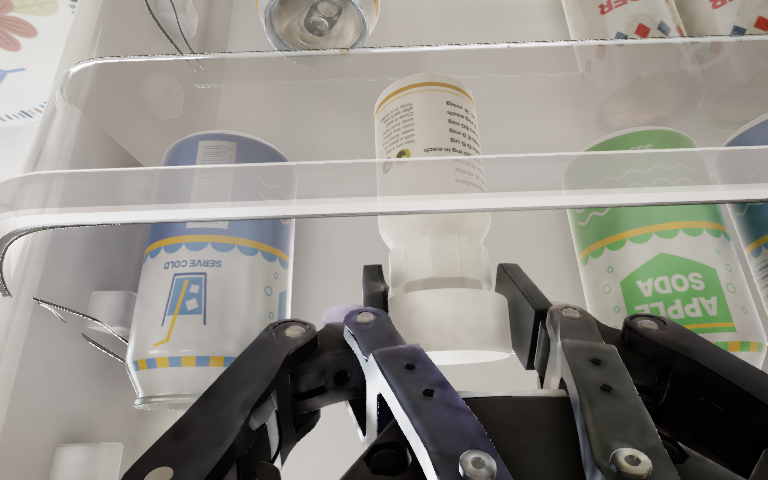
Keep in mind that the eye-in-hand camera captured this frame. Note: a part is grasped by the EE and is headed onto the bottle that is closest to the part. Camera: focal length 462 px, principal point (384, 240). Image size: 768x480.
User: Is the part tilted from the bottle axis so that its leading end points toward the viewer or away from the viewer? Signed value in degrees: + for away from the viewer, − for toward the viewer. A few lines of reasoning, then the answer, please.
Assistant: Leading end at (442, 304)
10 mm back along its center line: (444, 332)
If it were straight, that would be at (444, 332)
The difference has a component of 0.2 px away from the viewer
At about 0.57 px/mm, that's 0.2 / 0.57 = 0.4 mm
Its back end leans asin(0.4 / 10) = 2° that way, so its leading end points toward the viewer
So: -2
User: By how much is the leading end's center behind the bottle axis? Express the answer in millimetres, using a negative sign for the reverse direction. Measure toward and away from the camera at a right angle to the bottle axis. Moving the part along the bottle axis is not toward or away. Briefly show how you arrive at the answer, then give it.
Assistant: Leading end at (442, 304), bottle at (440, 292)
Gap along the axis ≈ 7.0 mm
Pushed straight on, it lands at (440, 285)
Its miss has a component of 7.2 px toward the viewer
Scale that way ≈ 0.78 px/mm
Offset = 7.2 / 0.78 = 9.2 mm
So: -9.2
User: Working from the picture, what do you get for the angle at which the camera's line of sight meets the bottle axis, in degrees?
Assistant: 74°
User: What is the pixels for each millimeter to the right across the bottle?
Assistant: 2.7
